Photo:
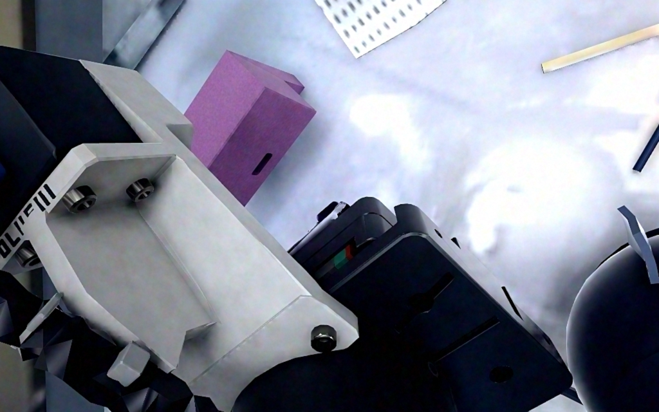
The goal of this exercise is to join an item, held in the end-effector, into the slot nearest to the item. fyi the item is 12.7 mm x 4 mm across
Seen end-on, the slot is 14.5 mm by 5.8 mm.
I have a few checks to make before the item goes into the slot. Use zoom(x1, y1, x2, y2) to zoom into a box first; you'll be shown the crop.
zoom(200, 70, 380, 250)
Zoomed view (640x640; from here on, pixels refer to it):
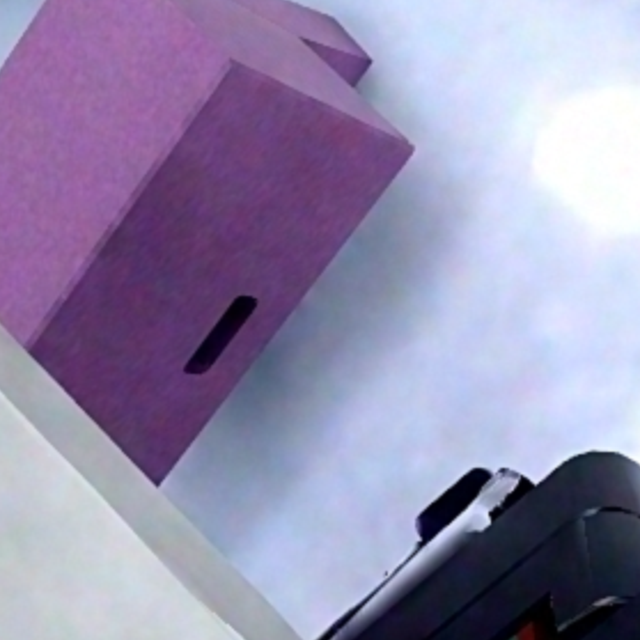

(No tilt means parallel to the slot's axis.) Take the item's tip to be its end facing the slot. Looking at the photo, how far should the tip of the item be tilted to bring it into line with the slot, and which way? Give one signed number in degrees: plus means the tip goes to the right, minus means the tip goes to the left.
-9°

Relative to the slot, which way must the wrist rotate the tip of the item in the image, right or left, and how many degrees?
Left, 9 degrees

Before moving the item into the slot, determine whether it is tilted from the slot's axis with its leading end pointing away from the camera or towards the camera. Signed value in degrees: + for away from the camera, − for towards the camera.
-2

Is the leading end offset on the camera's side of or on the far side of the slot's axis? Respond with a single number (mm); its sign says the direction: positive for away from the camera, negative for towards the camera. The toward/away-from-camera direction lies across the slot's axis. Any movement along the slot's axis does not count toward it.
-9

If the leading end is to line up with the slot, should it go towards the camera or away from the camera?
away

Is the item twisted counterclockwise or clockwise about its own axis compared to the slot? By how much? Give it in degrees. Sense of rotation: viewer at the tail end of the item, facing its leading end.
1 degree clockwise
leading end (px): (449, 491)
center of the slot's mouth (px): (221, 335)
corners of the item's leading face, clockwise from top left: (407, 521), (477, 460), (491, 462), (421, 521)
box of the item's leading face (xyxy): [407, 460, 491, 521]
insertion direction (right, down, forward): [-0.65, -0.67, 0.35]
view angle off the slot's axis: 60 degrees
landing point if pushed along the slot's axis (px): (239, 274)
